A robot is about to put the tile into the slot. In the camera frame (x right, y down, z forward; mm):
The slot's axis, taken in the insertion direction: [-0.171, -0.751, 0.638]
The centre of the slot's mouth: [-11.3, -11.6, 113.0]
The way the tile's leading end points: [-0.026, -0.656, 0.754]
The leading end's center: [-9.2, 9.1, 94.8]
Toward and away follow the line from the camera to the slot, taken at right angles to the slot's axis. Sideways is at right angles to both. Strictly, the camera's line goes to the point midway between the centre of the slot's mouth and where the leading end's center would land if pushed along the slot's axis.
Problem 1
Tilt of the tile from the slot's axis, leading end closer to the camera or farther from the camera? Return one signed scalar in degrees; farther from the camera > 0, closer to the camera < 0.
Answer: 9
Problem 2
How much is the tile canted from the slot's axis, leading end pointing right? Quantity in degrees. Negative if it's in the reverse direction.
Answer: 8
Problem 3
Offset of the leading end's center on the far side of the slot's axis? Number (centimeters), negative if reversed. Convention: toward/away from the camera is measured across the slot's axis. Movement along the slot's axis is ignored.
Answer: -0.1
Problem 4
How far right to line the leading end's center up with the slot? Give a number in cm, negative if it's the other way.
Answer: 0.3
